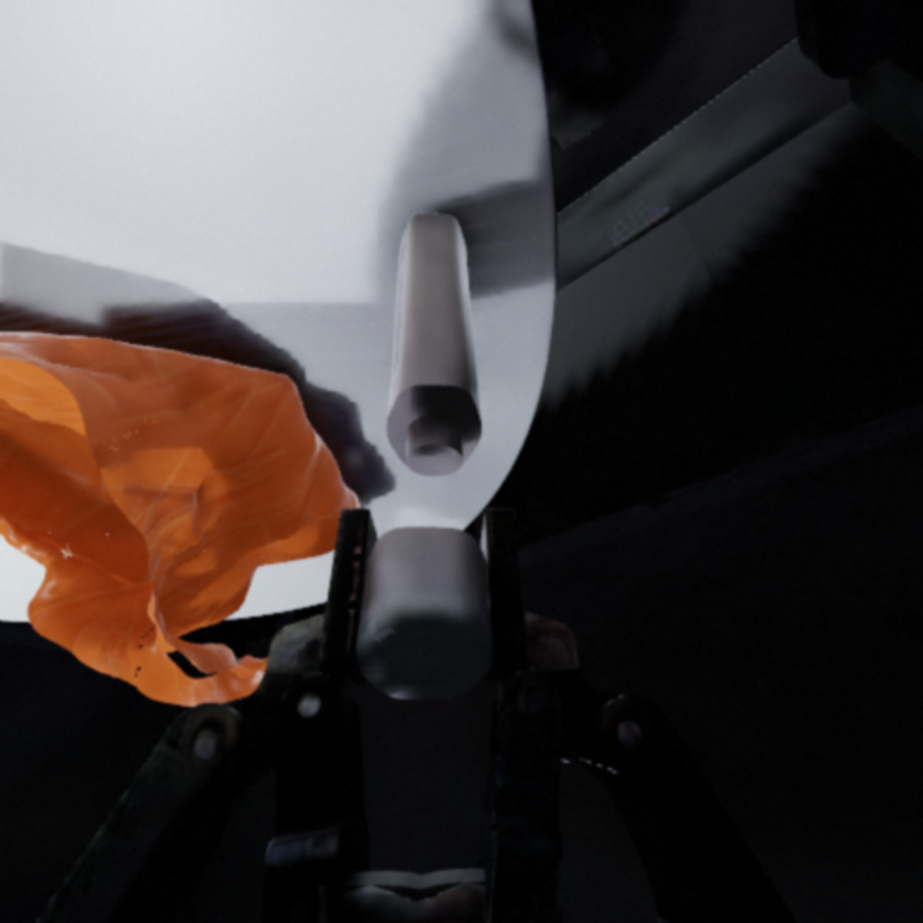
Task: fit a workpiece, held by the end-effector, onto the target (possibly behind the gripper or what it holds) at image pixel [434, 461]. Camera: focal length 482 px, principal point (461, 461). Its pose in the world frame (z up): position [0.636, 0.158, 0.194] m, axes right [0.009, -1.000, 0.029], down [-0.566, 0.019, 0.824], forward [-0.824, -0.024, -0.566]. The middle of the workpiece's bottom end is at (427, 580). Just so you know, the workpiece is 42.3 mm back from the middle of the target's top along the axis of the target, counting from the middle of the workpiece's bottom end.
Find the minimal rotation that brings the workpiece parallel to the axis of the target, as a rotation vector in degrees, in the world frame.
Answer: [0, -10, 0]

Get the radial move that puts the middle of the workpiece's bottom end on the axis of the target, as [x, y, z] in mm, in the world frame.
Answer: [-8.8, -1.4, 0.0]

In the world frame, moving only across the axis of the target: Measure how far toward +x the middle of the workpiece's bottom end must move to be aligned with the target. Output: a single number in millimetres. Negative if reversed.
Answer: -9

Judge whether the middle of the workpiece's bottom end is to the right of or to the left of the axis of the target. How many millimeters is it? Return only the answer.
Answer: Left, 2 mm

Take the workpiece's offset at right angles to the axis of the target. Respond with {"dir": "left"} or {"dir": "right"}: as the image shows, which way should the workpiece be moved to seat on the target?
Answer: {"dir": "right"}

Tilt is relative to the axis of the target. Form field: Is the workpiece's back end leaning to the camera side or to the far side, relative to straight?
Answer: The back end leans 10° to the camera side.

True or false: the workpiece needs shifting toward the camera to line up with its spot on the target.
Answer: False

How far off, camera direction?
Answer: 9 mm too close to the camera.
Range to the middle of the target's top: 15.3 cm
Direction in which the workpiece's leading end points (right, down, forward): [-0.02, -0.71, 0.70]
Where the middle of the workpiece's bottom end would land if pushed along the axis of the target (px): (428, 445)
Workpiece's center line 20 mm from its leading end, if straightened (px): (426, 665)
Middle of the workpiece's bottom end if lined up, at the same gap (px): (433, 592)
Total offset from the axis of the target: 9 mm
